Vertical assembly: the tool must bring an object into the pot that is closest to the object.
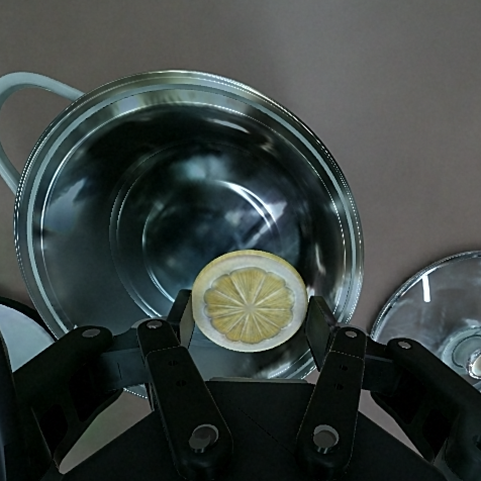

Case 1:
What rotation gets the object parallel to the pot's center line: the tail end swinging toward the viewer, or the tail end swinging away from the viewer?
toward
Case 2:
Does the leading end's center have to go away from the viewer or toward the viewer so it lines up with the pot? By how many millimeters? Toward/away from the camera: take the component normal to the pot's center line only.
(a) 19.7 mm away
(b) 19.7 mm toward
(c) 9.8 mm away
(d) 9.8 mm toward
a
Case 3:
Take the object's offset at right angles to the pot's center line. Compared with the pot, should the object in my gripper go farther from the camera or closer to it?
It should go farther from the camera.
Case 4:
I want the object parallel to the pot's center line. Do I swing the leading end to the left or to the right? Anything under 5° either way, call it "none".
none
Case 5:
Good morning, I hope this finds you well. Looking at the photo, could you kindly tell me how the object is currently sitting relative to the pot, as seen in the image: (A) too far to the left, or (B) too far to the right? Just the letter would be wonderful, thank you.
B
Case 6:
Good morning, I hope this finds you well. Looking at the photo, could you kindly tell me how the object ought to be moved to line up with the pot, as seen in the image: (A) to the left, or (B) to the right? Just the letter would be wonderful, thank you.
A
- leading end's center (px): [249, 304]
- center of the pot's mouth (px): [202, 278]
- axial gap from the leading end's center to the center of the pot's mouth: 76.5 mm
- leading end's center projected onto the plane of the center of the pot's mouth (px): [248, 265]
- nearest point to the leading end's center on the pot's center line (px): [183, 323]
